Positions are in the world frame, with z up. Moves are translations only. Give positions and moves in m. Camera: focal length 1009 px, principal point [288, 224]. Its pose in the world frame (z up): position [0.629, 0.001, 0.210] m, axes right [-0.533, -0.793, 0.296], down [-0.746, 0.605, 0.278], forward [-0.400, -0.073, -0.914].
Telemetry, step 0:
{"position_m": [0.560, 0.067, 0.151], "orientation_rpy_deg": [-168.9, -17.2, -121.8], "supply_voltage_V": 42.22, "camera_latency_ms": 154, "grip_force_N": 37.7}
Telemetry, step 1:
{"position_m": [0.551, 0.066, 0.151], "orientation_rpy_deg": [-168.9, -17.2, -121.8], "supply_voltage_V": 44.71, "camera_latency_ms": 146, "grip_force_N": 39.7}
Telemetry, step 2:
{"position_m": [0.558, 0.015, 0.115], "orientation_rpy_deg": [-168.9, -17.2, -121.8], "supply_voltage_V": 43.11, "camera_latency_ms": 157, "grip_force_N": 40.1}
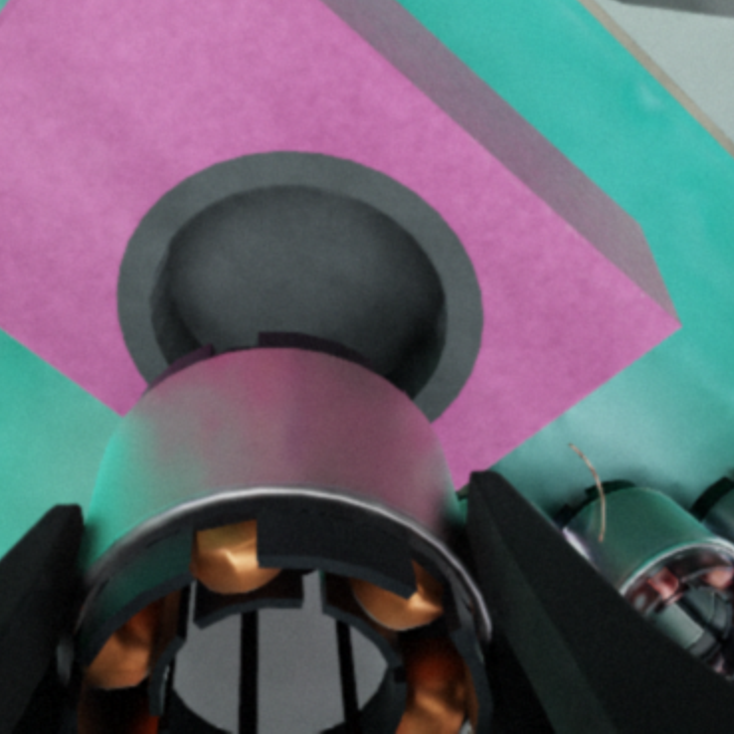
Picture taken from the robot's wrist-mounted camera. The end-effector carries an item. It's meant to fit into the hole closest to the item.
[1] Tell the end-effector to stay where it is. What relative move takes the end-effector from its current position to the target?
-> [0.000, 0.000, 0.000]

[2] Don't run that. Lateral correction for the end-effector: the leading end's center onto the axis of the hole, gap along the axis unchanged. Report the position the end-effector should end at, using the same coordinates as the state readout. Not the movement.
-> [0.559, 0.015, 0.115]

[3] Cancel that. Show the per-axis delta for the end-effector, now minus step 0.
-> [-0.002, -0.052, -0.036]

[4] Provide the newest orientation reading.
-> [-168.9, -17.2, -121.8]

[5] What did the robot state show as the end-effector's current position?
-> [0.558, 0.015, 0.115]
